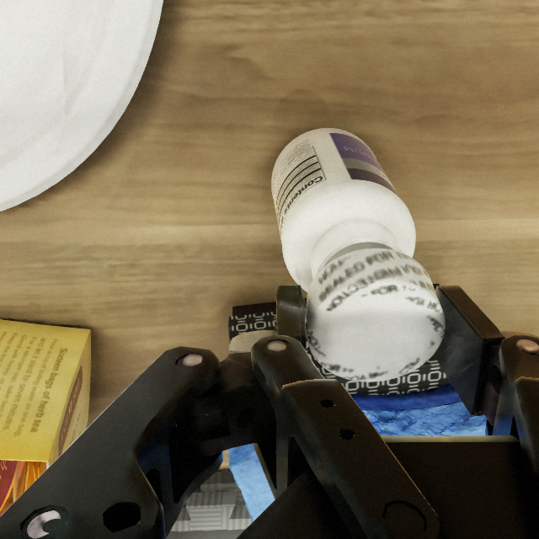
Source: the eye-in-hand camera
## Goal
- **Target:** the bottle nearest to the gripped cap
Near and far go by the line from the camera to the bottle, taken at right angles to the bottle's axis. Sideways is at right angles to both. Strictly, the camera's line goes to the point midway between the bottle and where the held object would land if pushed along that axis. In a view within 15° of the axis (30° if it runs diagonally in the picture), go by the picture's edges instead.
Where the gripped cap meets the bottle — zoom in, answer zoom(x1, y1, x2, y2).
zoom(270, 190, 470, 390)
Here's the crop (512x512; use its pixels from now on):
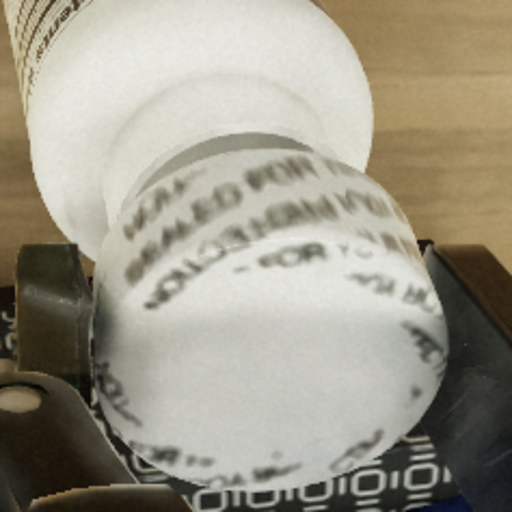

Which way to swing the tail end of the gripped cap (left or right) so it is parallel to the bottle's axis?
Right

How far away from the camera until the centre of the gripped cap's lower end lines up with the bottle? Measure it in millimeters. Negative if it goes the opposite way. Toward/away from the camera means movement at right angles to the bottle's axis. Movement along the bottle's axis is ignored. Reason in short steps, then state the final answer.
Leading end at (252, 272), bottle at (237, 233)
Gap along the axis ≈ 8.0 mm
Pushed straight on, it lands at (238, 235)
Its miss has a component of 2.2 px away from the camera
Scale that way ≈ 6.63 px/mm
Offset = 2.2 / 6.63 = 0.3 mm
Final answer: -0.3

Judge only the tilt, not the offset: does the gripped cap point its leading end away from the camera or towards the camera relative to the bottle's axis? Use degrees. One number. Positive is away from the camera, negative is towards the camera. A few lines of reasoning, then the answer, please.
Leading end at (252, 272)
10 mm back along its center line: (266, 331)
If it were straight, that would be at (272, 324)
The difference has a component of 4.7 px away from the camera
At about 6.92 px/mm, that's 4.7 / 6.92 = 0.7 mm
Its tail end leans asin(0.7 / 10) = 4° that way, so its leading end points towards the camera
Final answer: -4
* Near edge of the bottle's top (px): (199, 132)
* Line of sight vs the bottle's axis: 36°
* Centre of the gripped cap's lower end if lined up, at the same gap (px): (251, 270)
